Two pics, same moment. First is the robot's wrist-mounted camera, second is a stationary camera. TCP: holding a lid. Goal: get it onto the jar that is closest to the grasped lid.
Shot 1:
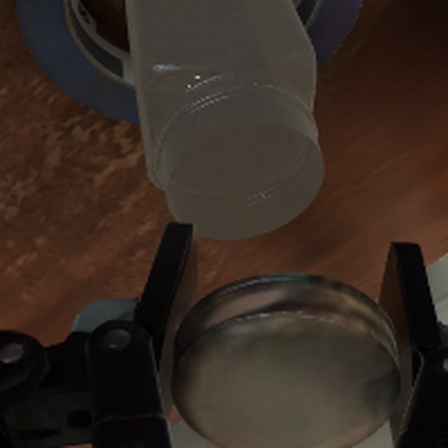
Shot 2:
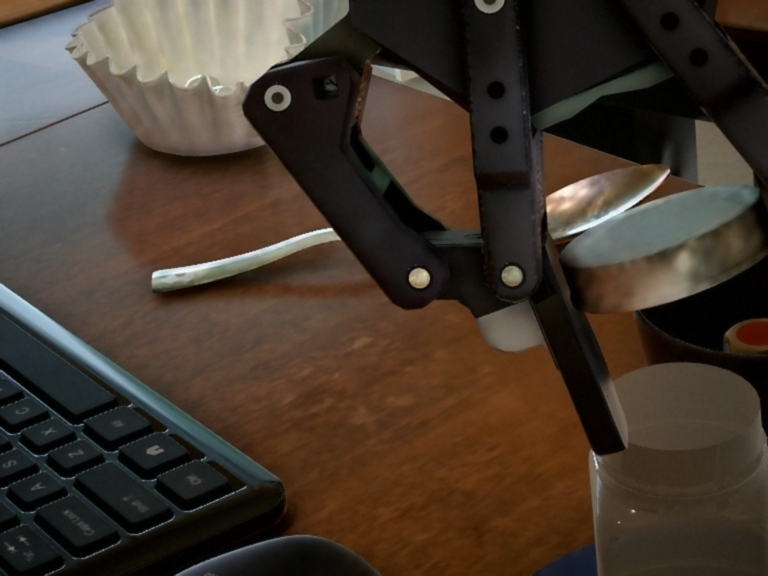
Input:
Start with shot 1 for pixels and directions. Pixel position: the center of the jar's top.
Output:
(246, 186)

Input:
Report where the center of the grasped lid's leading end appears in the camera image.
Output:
(286, 356)

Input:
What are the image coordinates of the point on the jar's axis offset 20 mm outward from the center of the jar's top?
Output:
(266, 255)

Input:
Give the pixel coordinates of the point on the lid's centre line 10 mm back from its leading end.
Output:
(286, 395)

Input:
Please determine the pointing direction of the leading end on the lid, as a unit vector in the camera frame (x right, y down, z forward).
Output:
[0.00, -0.63, 0.77]

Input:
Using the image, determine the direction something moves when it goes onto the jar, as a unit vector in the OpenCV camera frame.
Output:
[-0.24, -0.78, 0.57]

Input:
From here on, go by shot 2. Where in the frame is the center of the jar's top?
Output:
(677, 403)

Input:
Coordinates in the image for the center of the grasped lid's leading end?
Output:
(674, 269)

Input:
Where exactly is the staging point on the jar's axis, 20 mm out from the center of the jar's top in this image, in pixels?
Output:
(673, 327)

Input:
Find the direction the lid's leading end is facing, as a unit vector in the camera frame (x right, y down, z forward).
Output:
[0.36, 0.91, 0.22]

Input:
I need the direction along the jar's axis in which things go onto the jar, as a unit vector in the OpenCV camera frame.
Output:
[0.13, 0.87, 0.48]

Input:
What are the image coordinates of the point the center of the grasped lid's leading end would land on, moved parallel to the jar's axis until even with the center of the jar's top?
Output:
(682, 425)

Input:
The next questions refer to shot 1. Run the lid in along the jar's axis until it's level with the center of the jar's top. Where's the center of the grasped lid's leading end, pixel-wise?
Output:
(246, 212)

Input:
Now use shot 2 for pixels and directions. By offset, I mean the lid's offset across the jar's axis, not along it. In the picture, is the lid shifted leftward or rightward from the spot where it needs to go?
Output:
It's shifted rightward.

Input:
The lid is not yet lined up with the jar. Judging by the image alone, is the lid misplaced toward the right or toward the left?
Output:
Toward the right

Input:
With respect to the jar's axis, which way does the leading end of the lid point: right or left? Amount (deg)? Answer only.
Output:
15 degrees right

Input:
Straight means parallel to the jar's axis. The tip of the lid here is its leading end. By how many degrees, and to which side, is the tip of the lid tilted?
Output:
15° to the right

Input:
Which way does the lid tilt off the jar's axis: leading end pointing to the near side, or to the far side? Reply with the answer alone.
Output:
near side

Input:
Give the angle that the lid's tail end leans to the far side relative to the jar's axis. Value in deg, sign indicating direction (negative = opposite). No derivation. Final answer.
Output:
13

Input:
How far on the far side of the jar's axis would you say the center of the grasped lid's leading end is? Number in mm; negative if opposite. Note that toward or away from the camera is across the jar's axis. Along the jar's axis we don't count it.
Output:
-9

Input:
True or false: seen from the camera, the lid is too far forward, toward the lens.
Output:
True
